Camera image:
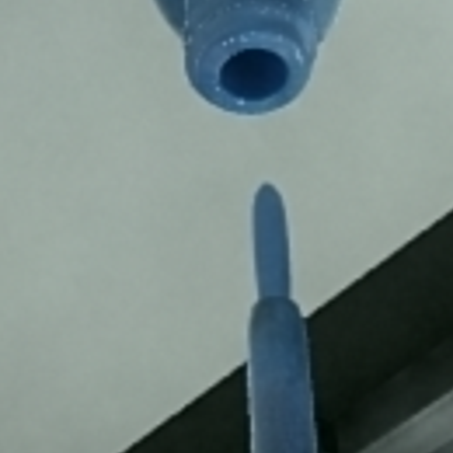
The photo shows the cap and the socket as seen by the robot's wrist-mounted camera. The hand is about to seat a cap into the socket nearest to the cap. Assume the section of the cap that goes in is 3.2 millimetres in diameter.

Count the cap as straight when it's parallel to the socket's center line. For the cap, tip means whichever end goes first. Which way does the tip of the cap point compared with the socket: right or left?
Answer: Right

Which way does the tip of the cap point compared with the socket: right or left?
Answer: Right

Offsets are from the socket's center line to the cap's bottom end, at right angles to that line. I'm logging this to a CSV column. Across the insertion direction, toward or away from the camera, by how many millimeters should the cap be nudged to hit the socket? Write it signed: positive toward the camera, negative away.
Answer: 4.2

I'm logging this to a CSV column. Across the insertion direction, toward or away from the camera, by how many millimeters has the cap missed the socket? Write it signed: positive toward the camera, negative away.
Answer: -4.2
